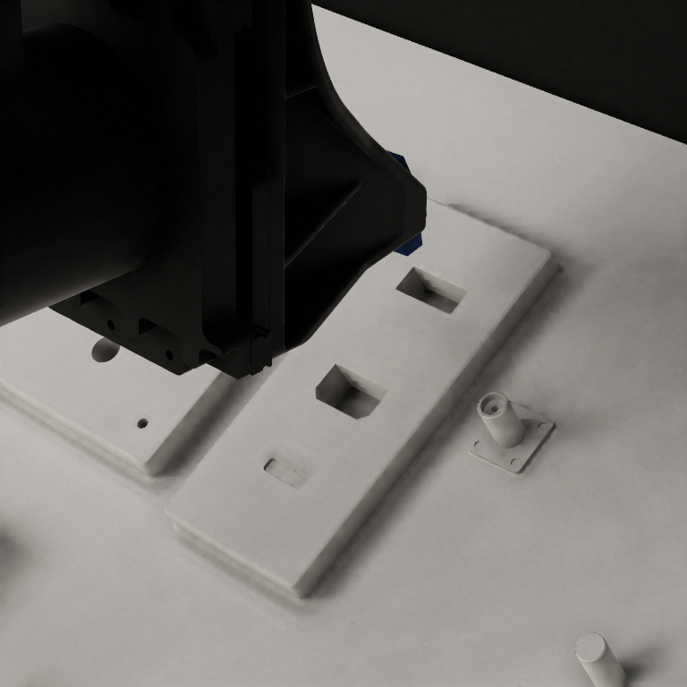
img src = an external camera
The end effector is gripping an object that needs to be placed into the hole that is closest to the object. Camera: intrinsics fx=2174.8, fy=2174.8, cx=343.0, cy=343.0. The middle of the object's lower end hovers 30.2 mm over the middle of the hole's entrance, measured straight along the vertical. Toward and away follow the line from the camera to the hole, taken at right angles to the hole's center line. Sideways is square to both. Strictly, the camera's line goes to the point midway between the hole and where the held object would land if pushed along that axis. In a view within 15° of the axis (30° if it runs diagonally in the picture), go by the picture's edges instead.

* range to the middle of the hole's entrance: 59.6 cm
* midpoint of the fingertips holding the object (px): x=390, y=192
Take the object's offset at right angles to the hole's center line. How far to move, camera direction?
4.4 mm away from the camera.
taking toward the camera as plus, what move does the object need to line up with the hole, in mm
-4.4 mm
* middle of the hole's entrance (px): x=431, y=289
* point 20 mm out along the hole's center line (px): x=406, y=247
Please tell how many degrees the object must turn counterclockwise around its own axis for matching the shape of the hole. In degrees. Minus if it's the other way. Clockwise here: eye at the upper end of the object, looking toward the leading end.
-4
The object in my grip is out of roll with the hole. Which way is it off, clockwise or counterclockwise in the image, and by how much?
Counterclockwise, by 4°.
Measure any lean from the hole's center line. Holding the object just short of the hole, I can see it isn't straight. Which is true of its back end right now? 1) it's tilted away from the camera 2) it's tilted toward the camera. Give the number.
1
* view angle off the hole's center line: 41 degrees
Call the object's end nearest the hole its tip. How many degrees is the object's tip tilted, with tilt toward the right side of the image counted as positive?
-18°
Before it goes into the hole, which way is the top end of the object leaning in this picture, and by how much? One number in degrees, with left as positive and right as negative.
-18°
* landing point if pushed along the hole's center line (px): x=427, y=306
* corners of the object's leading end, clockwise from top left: x=356, y=237, x=371, y=225, x=422, y=244, x=407, y=256
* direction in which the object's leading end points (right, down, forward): [0.13, 0.80, 0.59]
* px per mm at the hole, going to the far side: 2.7
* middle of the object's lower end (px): x=389, y=241
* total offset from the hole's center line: 5.5 mm
